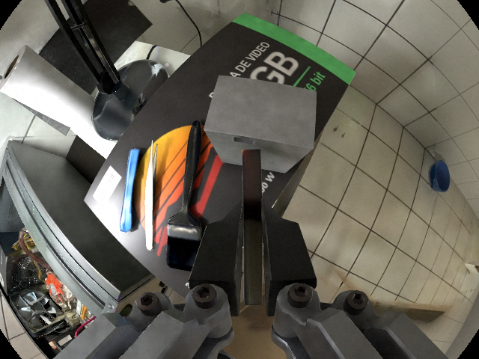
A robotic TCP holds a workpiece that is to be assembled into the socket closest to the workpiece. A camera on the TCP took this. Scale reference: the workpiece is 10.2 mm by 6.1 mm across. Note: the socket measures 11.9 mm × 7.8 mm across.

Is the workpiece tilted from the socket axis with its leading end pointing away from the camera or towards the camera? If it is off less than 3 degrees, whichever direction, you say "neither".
neither
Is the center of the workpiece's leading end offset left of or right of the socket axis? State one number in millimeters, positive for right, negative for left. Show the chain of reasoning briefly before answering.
Leading end at (251, 150), socket at (243, 140)
Gap along the axis ≈ 3.8 mm
Pushed straight in, it lands at (252, 143)
Its miss has a component of 8.9 px right
Scale that way ≈ 1.82 px/mm
Offset = 8.9 / 1.82 = 4.9 mm
So: 4.9
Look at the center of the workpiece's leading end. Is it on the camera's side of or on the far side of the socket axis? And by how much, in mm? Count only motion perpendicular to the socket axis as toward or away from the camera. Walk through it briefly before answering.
Leading end at (251, 150), socket at (243, 140)
Gap along the axis ≈ 3.8 mm
Pushed straight in, it lands at (252, 143)
Its miss has a component of 1.5 px away from the camera
Scale that way ≈ 0.56 px/mm
Offset = 1.5 / 0.56 = 2.7 mm
So: 2.7 mm to the far side
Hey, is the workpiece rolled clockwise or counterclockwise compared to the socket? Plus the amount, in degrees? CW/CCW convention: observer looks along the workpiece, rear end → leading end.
1 degree counterclockwise
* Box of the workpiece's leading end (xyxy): [241, 148, 260, 152]
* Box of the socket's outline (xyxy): [232, 136, 254, 144]
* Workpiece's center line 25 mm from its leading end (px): (252, 195)
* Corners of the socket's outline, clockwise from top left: (232, 136), (254, 140), (254, 144), (233, 141)
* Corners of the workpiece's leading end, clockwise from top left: (241, 149), (260, 148), (260, 151), (242, 152)
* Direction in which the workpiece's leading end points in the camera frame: [-0.01, -0.99, 0.13]
